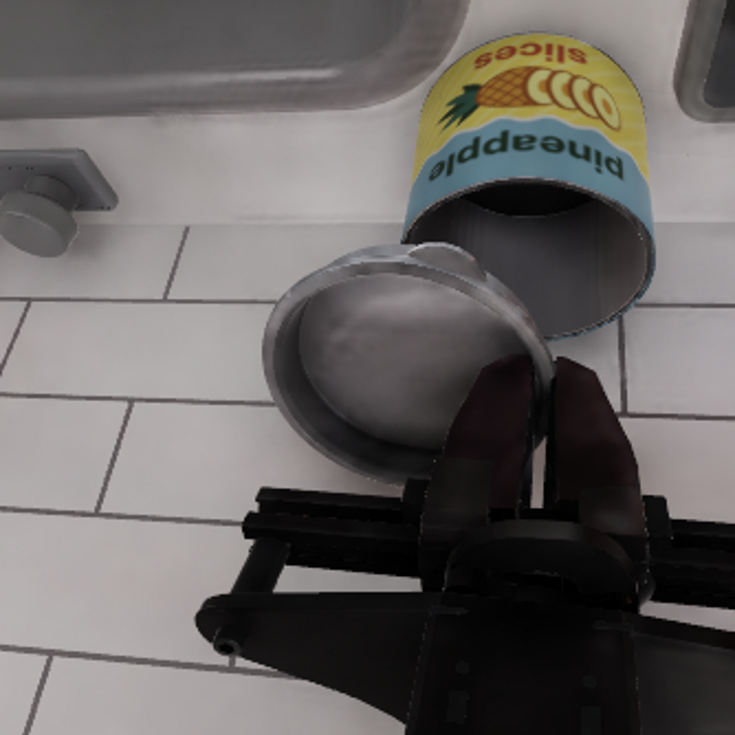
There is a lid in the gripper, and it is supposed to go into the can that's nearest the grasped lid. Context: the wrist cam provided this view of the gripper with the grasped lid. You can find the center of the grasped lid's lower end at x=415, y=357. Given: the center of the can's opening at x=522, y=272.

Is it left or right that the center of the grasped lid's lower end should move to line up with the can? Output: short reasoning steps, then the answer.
Leading end at x=415, y=357, can at x=522, y=272
Gap along the axis ≈ 29.4 mm
Pushed straight in, it lands at x=428, y=258
Its miss has a component of 94.8 px left
Scale that way ≈ 3.97 px/mm
Offset = 94.8 / 3.97 = 23.9 mm
So: Right
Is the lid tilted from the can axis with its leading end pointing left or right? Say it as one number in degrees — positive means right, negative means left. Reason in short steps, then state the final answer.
Leading end at x=415, y=357
10 mm back along its center line: x=406, y=386
If it were straight, that would be at x=410, y=395
The difference has a component of 3.6 px left
At about 4.5 px/mm, that's 3.6 / 4.5 = 0.8 mm
Its tail end leans asin(0.8 / 10) = 5° that way, so its leading end points right
So: 5
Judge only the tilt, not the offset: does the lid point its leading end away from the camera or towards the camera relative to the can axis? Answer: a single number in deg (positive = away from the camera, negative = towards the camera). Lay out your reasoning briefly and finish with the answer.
If it were straight, the lid would be seen about 59° from end-on
It's seen about 41° from end-on
Its tail end leans 59 - 41 = 18° towards the camera, so its leading end points away from the camera
So: 18
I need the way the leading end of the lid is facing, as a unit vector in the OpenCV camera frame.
[0.17, -0.66, 0.73]
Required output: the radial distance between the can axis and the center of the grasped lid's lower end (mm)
24.0 mm
